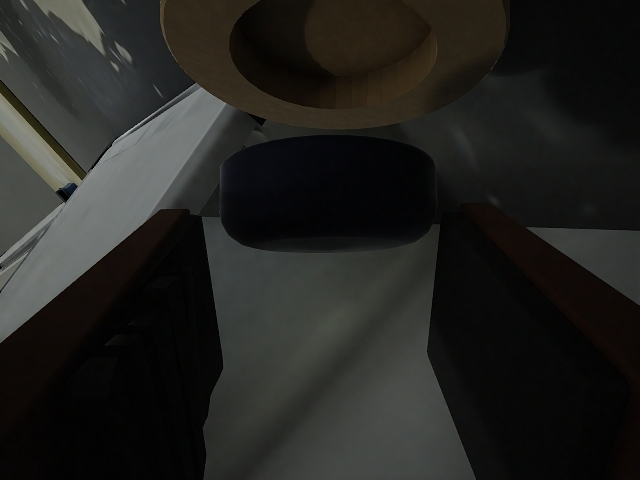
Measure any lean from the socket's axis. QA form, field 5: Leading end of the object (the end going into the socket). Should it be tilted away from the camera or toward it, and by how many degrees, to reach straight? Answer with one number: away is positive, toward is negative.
3°
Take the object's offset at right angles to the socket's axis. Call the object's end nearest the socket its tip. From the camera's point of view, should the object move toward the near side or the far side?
Toward the far side.
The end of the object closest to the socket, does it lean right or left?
It leans left.
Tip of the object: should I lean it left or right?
Right.
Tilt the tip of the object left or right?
Right
